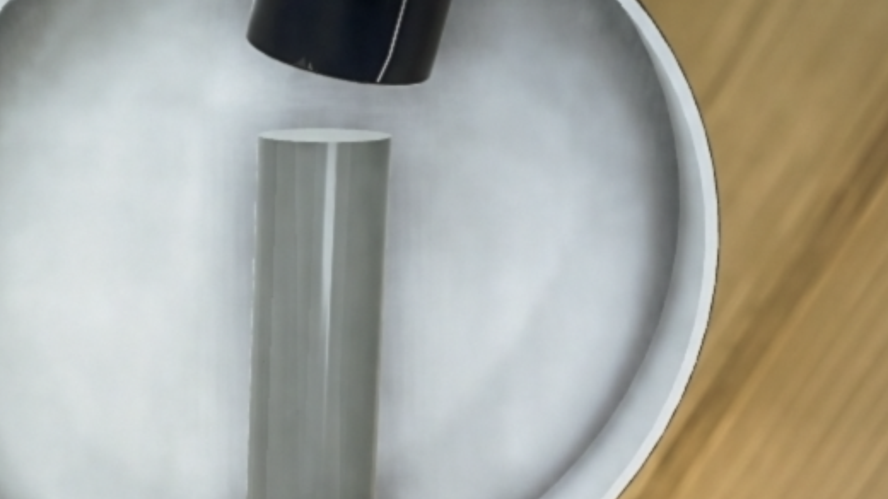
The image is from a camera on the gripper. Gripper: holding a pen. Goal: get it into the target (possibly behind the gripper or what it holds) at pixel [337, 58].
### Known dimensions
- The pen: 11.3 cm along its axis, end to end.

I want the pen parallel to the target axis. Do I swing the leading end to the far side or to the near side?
near side
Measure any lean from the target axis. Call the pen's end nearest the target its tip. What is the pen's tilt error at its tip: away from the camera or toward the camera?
The tip is off by 8° away from the camera.
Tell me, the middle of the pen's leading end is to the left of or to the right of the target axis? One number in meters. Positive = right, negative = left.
+0.0004
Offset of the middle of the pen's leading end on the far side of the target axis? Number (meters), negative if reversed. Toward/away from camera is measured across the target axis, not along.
+0.0019
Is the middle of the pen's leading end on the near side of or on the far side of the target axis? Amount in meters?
far side, 0.0019 m
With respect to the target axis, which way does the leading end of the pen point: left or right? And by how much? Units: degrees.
left, 12°
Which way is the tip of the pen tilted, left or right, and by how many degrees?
Left, 12 degrees
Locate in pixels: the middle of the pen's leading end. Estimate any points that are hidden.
(324, 135)
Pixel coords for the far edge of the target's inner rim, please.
(341, 42)
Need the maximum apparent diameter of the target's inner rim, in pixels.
160 px
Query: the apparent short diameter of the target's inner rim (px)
34 px
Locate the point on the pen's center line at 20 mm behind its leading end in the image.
(312, 427)
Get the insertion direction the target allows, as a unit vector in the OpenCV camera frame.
[0.17, -0.88, -0.45]
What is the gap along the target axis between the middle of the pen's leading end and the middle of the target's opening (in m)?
0.0056 m
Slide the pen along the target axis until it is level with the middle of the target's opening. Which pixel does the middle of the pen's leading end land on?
(344, 53)
